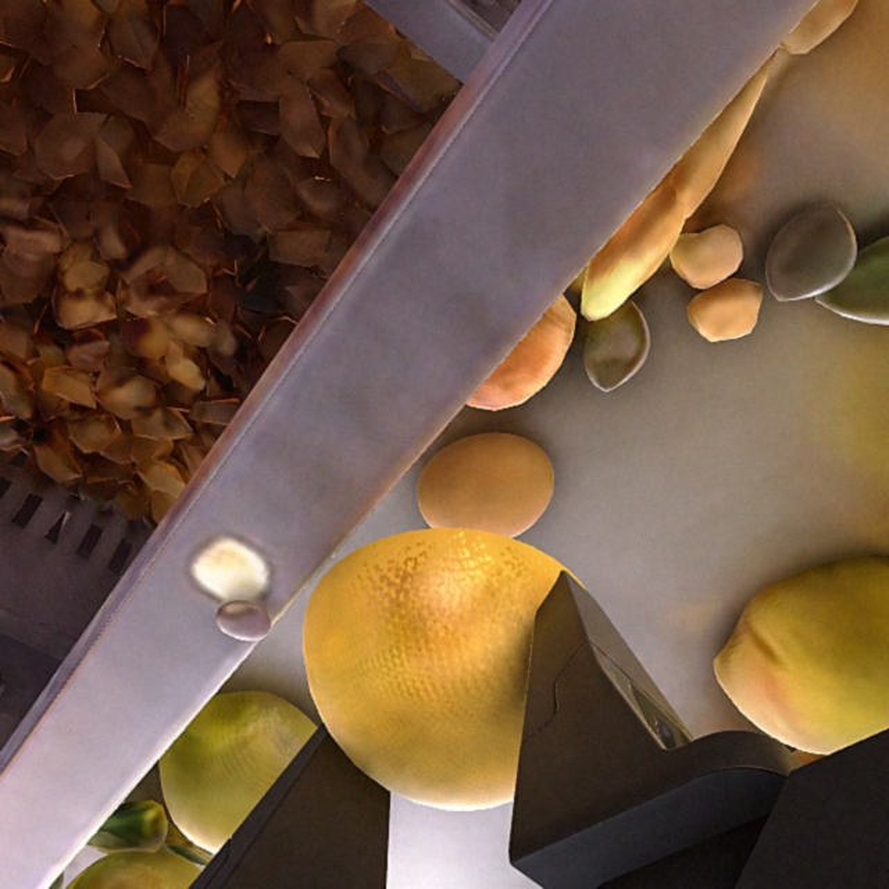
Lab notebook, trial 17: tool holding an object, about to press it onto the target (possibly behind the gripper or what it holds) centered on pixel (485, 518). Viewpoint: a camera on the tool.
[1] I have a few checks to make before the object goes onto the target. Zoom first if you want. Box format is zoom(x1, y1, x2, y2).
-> zoom(170, 399, 660, 889)
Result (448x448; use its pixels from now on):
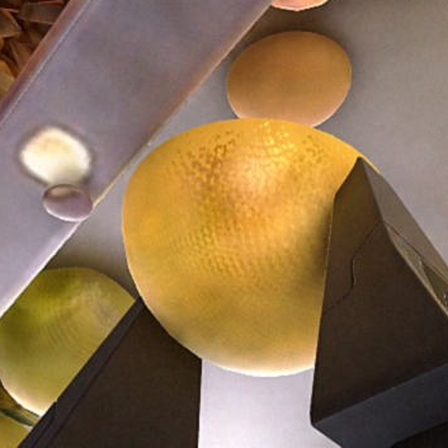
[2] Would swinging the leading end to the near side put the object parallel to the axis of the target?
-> No
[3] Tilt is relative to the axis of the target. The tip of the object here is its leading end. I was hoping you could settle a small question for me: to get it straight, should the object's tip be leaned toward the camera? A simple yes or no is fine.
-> No
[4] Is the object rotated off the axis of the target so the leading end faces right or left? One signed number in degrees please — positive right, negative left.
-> -3
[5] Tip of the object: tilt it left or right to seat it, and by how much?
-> Right by 3°
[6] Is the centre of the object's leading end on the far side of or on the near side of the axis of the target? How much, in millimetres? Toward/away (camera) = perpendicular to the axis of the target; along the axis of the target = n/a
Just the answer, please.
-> 3.7 mm to the far side
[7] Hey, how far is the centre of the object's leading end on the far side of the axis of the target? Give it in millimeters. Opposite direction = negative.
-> +3.7
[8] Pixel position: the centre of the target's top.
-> (289,109)
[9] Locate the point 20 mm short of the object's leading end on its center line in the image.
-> (259,304)
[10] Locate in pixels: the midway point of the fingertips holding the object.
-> (265,226)
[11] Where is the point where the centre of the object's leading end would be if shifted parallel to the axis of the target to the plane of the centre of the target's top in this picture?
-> (258,120)
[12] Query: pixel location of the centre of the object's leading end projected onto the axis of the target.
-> (291,211)
